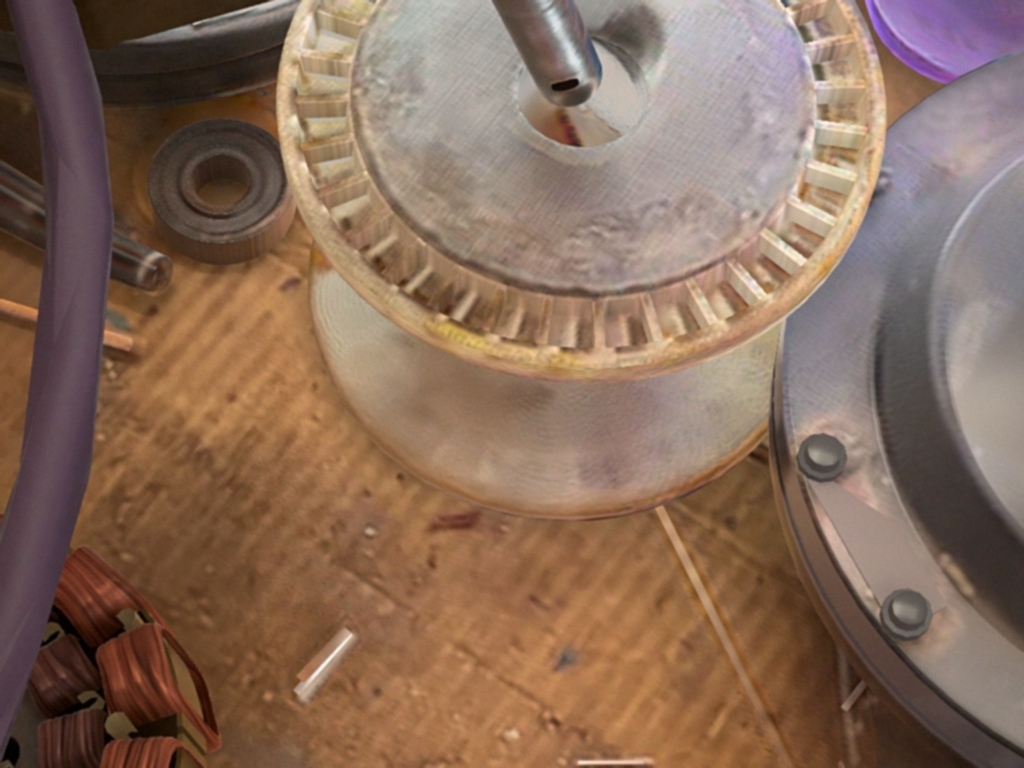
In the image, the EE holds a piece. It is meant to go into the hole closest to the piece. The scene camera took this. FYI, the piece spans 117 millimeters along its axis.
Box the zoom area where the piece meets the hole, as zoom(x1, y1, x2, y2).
zoom(420, 10, 680, 270)
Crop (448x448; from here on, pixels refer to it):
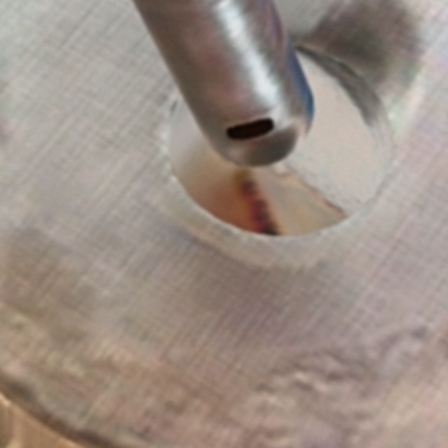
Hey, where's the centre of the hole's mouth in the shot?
(279, 139)
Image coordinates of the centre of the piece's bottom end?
(257, 112)
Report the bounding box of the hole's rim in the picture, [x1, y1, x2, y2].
[167, 45, 392, 235]
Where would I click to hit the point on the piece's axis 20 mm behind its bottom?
(231, 56)
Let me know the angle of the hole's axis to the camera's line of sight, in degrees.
33
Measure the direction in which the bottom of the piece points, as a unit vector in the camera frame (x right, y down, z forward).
[0.17, 0.17, 0.97]
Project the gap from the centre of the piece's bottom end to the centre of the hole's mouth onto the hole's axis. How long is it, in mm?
5.5 mm
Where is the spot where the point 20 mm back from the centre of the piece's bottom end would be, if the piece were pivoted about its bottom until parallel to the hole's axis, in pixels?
(265, 14)
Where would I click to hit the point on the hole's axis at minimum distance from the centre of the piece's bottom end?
(281, 114)
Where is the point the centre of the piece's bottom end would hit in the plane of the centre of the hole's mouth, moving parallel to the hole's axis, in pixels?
(254, 137)
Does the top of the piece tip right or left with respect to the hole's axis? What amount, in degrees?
10° left
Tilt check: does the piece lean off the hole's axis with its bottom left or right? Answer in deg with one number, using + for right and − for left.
10
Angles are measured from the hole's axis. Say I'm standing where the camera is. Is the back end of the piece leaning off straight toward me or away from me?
Toward
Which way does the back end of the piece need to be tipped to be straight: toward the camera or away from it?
The back end needs to be tipped away from the camera.
